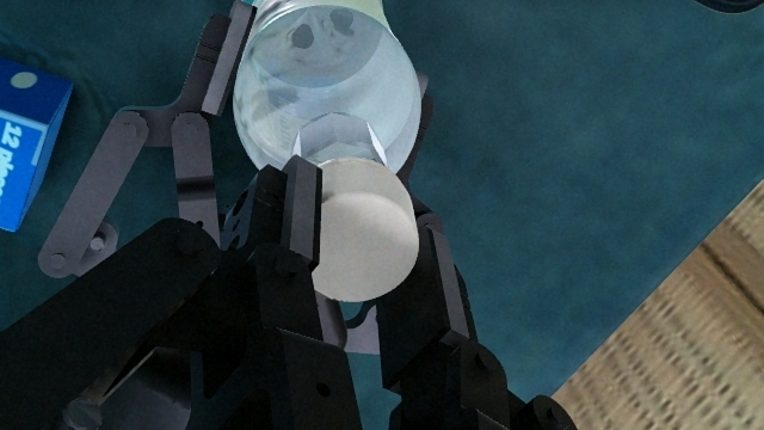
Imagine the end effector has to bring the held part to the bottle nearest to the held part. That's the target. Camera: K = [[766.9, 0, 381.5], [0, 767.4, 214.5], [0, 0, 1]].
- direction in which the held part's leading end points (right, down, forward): [-0.11, -0.50, 0.86]
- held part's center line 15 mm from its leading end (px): (353, 242)

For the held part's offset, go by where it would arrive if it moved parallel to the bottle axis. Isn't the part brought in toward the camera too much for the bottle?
No

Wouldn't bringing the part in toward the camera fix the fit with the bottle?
Yes

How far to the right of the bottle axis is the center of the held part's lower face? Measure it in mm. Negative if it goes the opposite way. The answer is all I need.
0

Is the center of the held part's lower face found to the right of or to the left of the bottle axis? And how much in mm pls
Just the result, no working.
0 mm
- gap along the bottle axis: 9 mm
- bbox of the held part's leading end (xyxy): [288, 156, 408, 260]
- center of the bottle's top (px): (341, 181)
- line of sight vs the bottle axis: 29°
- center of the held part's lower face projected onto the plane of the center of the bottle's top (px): (345, 192)
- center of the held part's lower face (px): (348, 210)
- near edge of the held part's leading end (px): (338, 157)
